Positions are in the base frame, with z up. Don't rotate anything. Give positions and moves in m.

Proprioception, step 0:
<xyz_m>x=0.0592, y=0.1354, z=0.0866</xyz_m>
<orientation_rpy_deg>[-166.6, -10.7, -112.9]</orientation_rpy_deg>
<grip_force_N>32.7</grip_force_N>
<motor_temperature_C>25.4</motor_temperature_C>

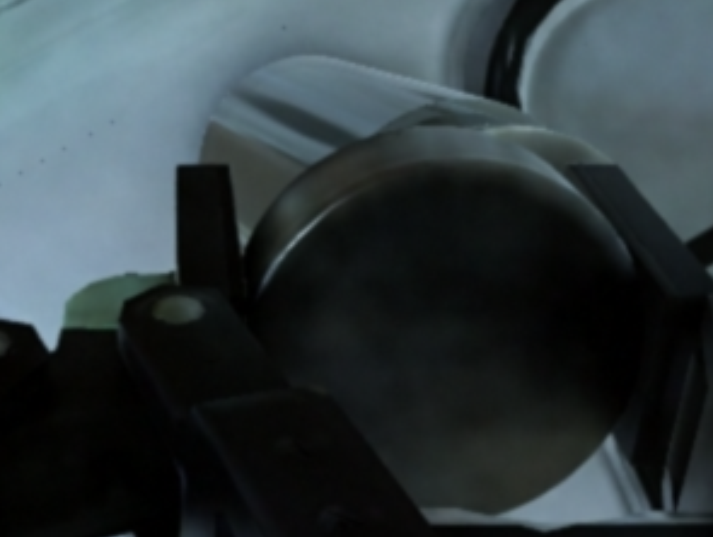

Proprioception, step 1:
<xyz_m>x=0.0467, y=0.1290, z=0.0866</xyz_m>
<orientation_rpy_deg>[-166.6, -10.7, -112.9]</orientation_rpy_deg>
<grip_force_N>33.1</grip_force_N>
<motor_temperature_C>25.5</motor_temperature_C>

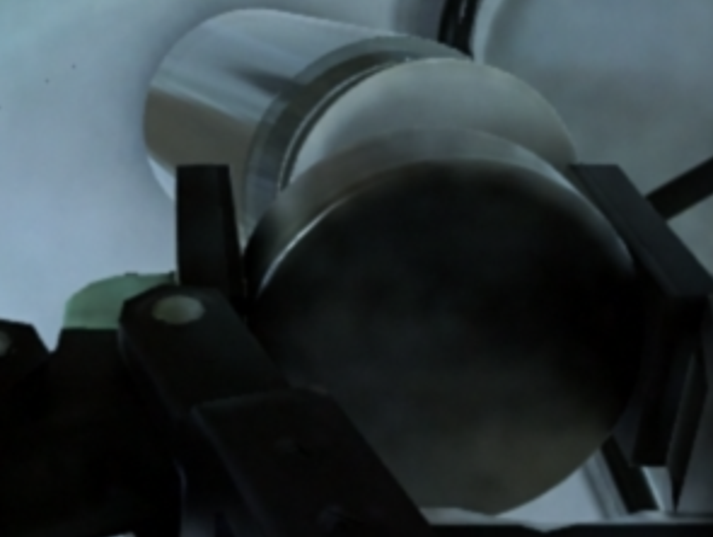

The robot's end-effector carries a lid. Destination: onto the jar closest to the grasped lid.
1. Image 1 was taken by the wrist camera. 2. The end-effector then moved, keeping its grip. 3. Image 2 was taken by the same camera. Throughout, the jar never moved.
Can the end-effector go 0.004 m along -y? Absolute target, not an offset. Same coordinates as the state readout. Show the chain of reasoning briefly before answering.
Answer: Now at x=0.0467, y=0.1290, z=0.0866
Move by x=0.0000, y=-0.0040, z=0.0000
x: 0.0467 + 0.0000 = 0.0467
y: 0.1290 - 0.0040 = 0.1250
z: 0.0866 + 0.0000 = 0.0866
Answer: x=0.0467, y=0.1250, z=0.0866

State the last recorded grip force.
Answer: 33.1 N

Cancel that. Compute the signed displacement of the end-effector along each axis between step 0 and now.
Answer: x=-0.0125, y=-0.0064, z=0.0000
